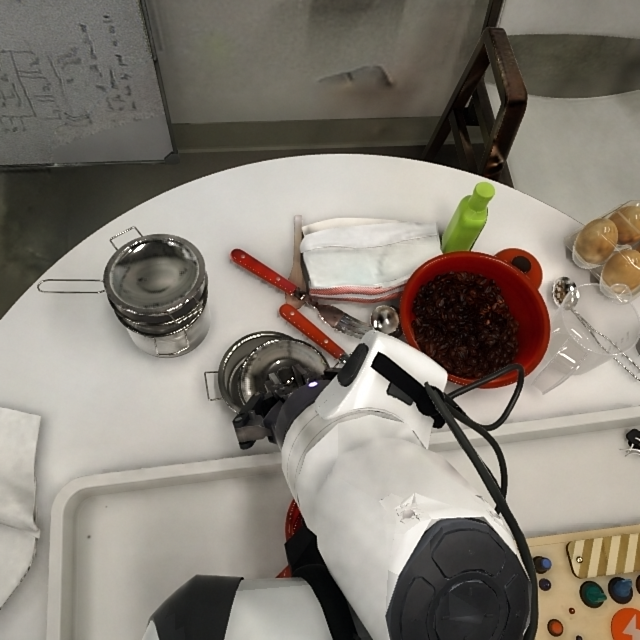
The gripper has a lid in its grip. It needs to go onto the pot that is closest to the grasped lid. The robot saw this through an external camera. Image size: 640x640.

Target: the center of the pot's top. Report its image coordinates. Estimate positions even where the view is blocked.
(267, 374)
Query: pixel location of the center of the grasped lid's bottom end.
(285, 381)
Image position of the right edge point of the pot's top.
(316, 374)
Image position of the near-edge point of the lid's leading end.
(285, 427)
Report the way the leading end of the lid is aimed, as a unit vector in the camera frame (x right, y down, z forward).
[-0.05, 0.44, 0.90]
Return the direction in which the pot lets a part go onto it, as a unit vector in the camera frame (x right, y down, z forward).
[-0.07, 0.43, 0.90]
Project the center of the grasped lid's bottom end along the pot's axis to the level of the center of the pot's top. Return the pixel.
(285, 384)
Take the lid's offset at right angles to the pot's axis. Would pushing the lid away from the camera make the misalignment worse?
No
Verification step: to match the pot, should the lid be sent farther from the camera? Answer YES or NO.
YES
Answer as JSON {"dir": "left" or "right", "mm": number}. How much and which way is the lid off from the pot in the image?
{"dir": "right", "mm": 18.8}
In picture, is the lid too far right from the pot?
Yes
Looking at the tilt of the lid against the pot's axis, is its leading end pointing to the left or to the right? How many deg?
right, 1 deg
